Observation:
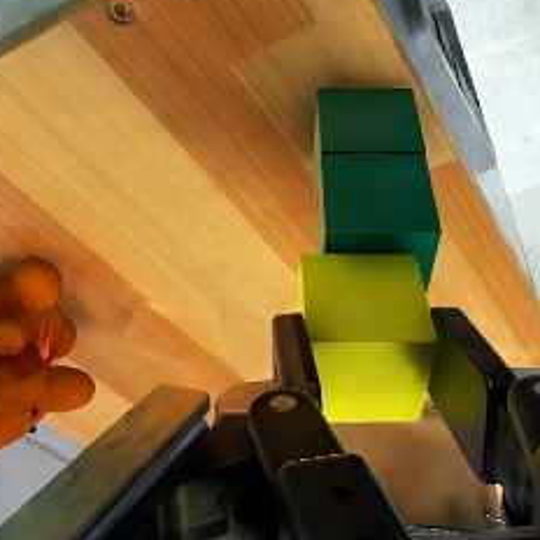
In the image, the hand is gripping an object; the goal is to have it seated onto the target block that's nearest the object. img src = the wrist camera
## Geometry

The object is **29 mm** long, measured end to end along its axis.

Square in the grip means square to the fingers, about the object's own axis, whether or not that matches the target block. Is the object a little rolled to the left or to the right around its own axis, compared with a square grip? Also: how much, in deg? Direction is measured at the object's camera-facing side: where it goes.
1° right
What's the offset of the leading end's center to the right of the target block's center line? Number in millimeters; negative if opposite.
-7.2
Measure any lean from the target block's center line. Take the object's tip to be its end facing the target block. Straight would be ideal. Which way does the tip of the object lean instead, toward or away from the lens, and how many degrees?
Away from the lens, 9°
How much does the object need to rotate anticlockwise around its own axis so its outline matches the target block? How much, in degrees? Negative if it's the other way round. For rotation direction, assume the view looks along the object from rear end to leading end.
2
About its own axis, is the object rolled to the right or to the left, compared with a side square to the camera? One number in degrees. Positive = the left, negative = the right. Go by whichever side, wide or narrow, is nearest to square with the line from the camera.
-11
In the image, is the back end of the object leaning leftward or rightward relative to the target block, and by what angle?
Rightward, 3°
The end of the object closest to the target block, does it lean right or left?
It leans left.
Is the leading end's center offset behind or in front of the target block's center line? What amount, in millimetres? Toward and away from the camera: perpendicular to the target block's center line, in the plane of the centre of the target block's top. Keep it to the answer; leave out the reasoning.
4.3 mm behind
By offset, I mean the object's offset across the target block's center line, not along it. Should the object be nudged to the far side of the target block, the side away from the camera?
No
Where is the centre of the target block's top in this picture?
[378, 269]
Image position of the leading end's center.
[352, 295]
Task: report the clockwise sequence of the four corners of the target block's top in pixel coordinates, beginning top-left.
[324, 231], [443, 231], [425, 303], [319, 303]
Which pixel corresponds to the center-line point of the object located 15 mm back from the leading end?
[359, 337]
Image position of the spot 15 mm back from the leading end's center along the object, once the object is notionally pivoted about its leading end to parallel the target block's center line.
[357, 343]
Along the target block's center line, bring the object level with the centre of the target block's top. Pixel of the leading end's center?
[351, 282]
